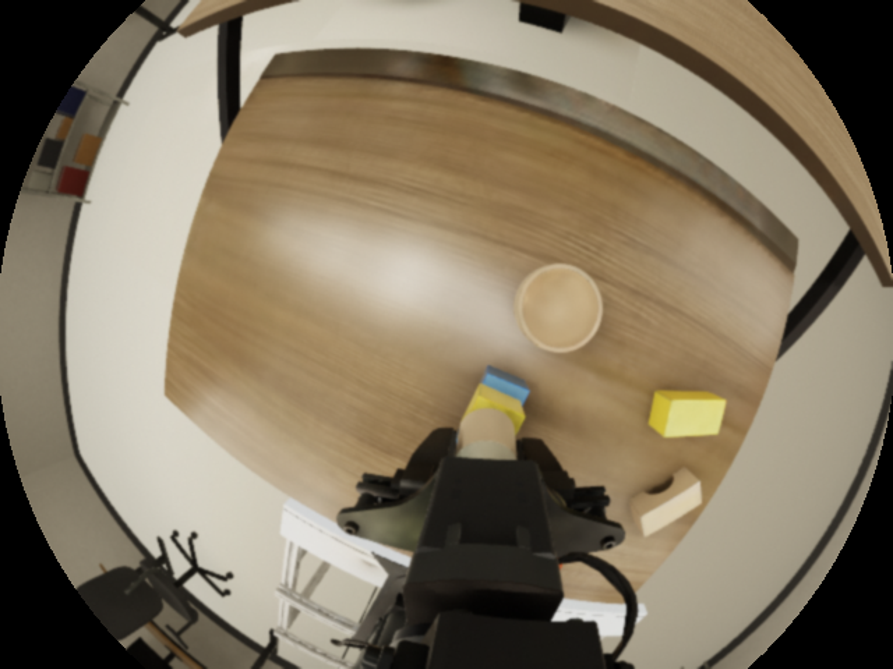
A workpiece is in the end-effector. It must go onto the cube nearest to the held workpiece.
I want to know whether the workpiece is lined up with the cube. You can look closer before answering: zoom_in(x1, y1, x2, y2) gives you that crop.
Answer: zoom_in(430, 350, 580, 500)
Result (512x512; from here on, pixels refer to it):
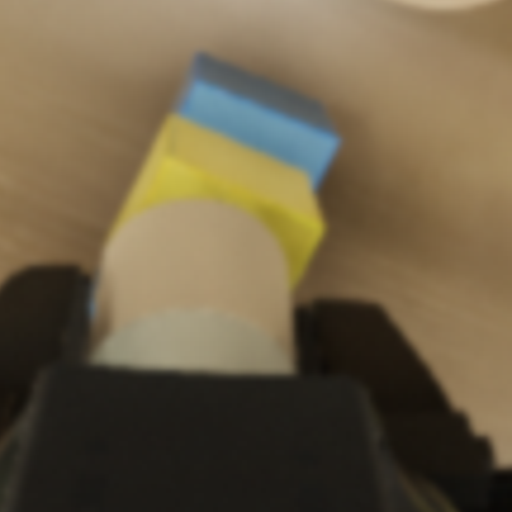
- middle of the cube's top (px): (208, 268)
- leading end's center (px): (193, 276)
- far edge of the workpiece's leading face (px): (192, 349)
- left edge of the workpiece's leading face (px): (100, 275)
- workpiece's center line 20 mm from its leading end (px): (190, 352)
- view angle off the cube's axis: 23°
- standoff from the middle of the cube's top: 3.8 mm
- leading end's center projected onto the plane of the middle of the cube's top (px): (194, 267)
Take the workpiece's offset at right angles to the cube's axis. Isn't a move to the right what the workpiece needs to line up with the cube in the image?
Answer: Yes
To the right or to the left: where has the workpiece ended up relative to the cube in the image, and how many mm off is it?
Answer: To the left, 2.4 mm
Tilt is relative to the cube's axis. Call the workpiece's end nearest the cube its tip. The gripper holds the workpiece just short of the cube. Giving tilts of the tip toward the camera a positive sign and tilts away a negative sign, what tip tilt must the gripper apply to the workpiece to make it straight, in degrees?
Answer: -11°
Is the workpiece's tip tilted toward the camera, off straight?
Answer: Yes.
